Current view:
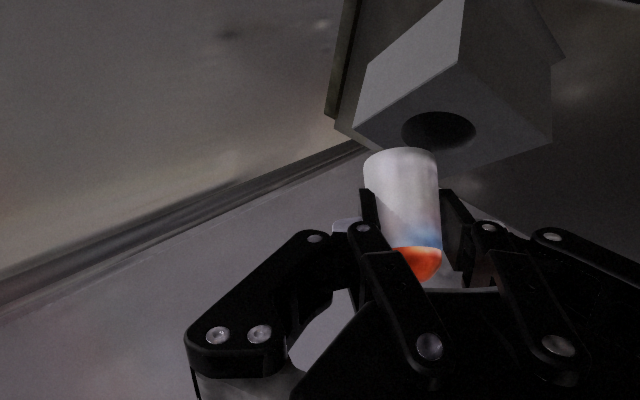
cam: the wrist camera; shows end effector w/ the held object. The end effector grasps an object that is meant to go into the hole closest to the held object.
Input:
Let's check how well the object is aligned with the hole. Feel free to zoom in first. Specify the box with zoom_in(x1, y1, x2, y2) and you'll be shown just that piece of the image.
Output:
zoom_in(250, 30, 510, 290)
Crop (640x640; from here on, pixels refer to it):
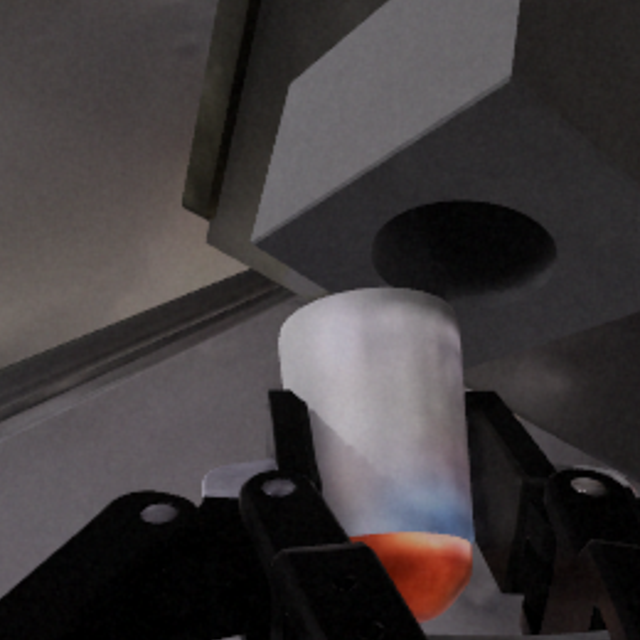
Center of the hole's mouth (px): (460, 259)
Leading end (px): (366, 328)
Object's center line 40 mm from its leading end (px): (384, 522)
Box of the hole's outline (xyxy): [370, 200, 557, 308]
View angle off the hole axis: 54°
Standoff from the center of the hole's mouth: 18 mm
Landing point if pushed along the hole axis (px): (379, 255)
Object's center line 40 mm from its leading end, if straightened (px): (333, 514)

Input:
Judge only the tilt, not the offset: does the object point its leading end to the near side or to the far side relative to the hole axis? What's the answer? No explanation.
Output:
Near side

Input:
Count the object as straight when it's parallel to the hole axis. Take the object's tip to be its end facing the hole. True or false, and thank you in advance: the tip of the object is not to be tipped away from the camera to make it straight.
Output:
False

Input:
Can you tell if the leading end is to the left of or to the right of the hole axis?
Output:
Left

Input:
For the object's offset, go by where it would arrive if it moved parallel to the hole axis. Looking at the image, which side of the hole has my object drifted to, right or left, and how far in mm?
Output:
Left, 16 mm

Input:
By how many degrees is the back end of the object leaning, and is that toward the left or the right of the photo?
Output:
13°, toward the right.

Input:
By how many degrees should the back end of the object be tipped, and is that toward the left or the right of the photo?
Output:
13°, toward the left.
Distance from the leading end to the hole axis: 16 mm
